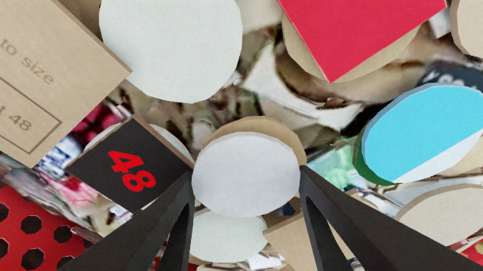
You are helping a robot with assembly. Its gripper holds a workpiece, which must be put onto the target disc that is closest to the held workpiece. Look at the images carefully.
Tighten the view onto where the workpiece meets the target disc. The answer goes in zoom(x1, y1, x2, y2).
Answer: zoom(90, 21, 340, 271)
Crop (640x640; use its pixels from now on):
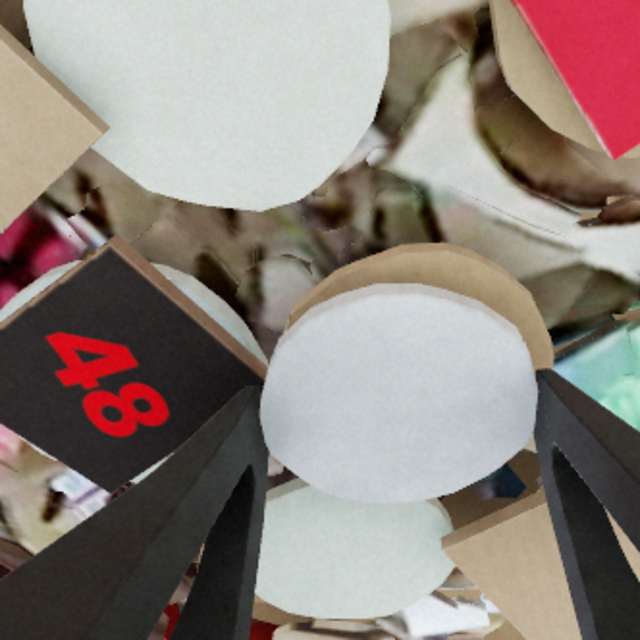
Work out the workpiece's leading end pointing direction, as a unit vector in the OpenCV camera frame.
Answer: [-0.05, -0.52, 0.85]
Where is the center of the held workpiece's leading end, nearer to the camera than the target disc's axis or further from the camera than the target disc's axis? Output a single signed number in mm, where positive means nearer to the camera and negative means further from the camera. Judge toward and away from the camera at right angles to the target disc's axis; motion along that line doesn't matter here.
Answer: 0
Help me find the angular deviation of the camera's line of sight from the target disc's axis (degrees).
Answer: 39.5 deg
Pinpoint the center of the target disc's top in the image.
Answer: (413,377)
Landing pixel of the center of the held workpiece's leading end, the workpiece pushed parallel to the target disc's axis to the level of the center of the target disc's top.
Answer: (397,381)
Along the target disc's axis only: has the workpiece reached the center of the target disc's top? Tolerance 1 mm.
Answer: no
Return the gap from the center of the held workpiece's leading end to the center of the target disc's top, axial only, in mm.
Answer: 6 mm
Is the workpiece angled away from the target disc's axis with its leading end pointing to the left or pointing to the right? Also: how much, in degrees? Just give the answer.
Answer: left, 0.4 deg
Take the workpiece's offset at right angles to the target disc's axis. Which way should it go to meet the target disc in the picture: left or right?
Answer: Right
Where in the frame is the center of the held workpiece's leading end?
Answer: (399,401)
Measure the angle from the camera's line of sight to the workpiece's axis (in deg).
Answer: 41.9 deg
